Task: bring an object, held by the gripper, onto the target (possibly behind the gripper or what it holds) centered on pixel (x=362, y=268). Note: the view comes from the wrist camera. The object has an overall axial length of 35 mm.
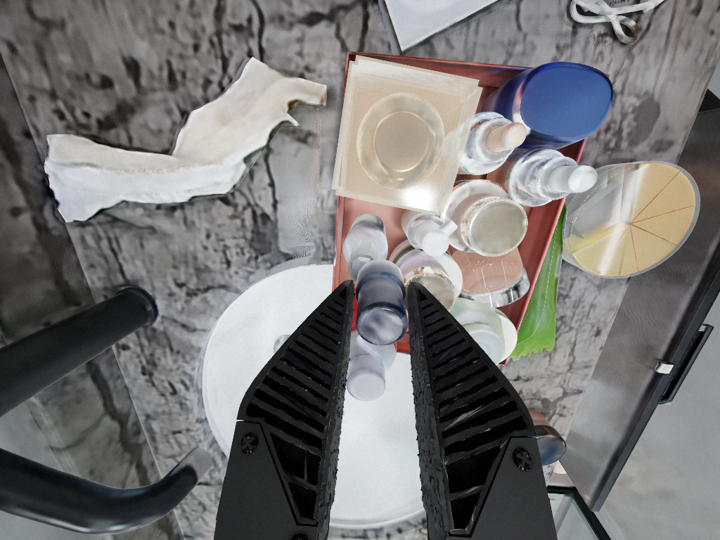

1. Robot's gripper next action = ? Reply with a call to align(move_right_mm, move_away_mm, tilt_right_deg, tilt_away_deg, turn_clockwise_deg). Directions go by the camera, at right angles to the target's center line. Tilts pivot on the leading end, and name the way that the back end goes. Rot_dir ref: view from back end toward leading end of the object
align(-8.7, 0.5, -1, -5, 0)

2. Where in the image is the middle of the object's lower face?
[379, 280]

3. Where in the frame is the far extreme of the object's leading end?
[378, 299]

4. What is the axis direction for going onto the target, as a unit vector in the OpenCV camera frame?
[0.06, -0.34, 0.94]

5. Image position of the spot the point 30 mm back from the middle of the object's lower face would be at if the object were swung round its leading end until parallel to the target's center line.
[380, 312]

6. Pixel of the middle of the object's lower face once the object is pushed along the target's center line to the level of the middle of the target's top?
[379, 268]

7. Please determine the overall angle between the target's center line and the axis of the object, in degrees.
5 degrees
